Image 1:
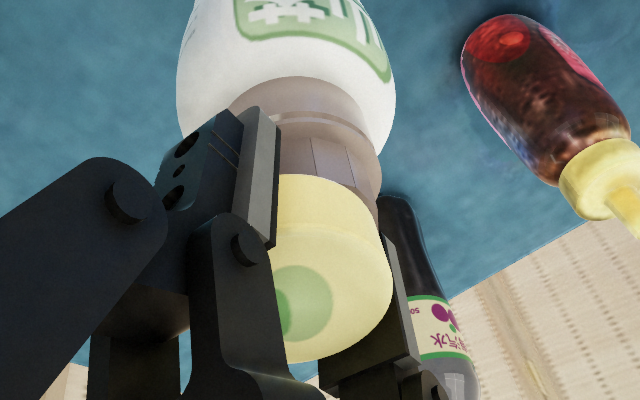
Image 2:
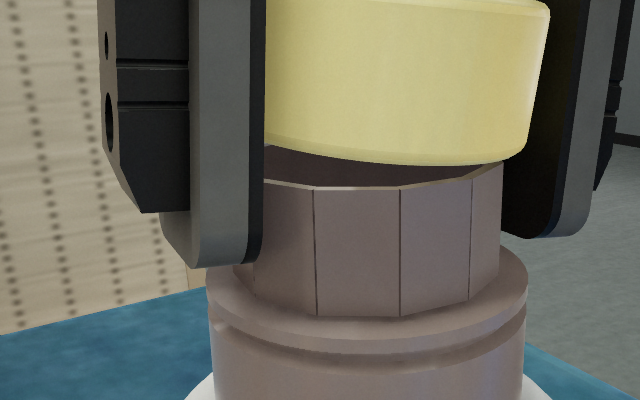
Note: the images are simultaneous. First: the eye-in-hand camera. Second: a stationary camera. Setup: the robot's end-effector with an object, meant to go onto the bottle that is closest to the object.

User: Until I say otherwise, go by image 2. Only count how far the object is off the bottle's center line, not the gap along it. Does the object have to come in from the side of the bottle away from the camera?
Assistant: Yes
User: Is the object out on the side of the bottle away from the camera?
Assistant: Yes
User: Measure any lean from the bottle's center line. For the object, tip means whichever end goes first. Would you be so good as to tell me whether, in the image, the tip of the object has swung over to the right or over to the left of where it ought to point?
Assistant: It has swung 7° over to the left.
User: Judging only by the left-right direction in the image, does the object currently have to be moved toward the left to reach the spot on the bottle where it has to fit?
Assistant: Yes
